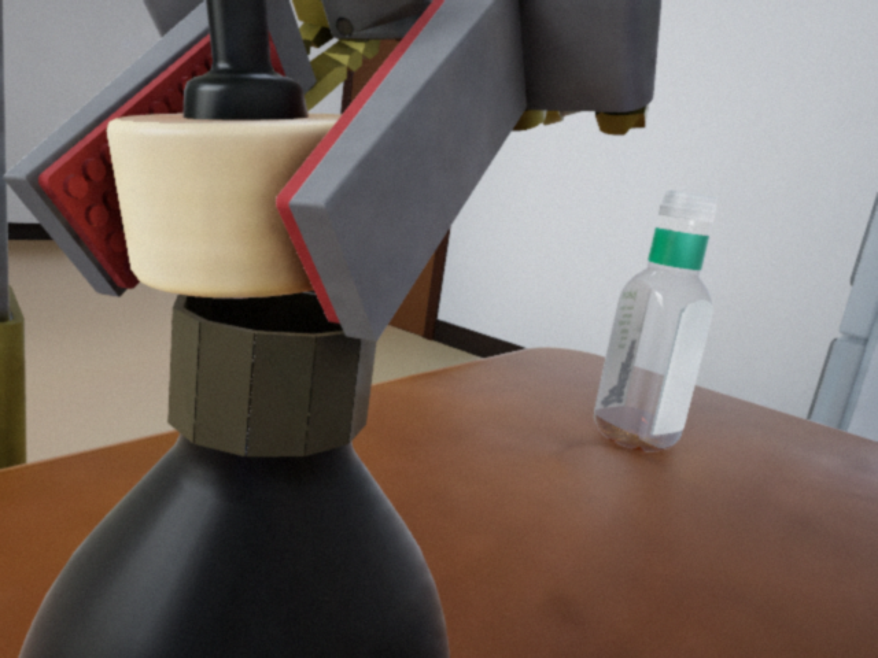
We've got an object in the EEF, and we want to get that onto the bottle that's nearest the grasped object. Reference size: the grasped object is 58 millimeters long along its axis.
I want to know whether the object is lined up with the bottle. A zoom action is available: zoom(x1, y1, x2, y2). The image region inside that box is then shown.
zoom(30, 0, 530, 500)
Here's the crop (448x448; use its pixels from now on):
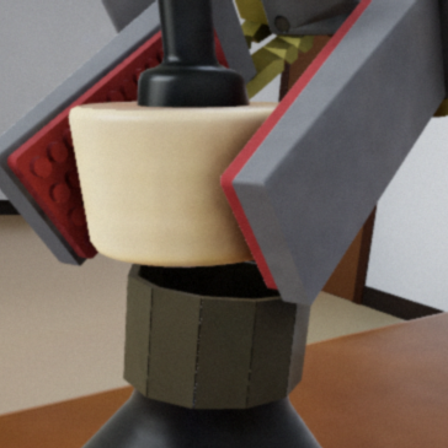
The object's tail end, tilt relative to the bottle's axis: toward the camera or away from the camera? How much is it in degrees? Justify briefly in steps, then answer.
If it were straight, the object would be seen about 80° from end-on
It's seen about 75° from end-on
Its tail end leans 80 - 75 = 5° toward the camera, so its bottom points away from the camera
So: 5 degrees toward
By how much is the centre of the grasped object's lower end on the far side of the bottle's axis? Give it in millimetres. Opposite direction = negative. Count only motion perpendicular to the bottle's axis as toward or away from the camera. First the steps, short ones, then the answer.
Bottom at [207, 236], bottle at [224, 276]
Gap along the axis ≈ 6.5 mm
Pushed straight on, it lands at [205, 271]
Its miss has a component of 2.6 px away from the camera
Scale that way ≈ 1.29 px/mm
Offset = 2.6 / 1.29 = 2.0 mm
So: 2.0
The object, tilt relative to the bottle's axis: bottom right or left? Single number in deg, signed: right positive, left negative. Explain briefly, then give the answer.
Bottom at [207, 236]
30 mm back along its center line: [190, 52]
If it were straight, that would be at [221, 57]
The difference has a component of 31.3 px left
At about 6.54 px/mm, that's 31.3 / 6.54 = 4.8 mm
Its tail end leans asin(4.8 / 30) = 9° that way, so its bottom points right
So: 9
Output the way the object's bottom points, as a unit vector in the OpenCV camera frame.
[-0.01, 0.93, 0.36]
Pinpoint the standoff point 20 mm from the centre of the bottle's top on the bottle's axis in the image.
[233, 162]
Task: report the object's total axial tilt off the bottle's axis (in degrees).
11
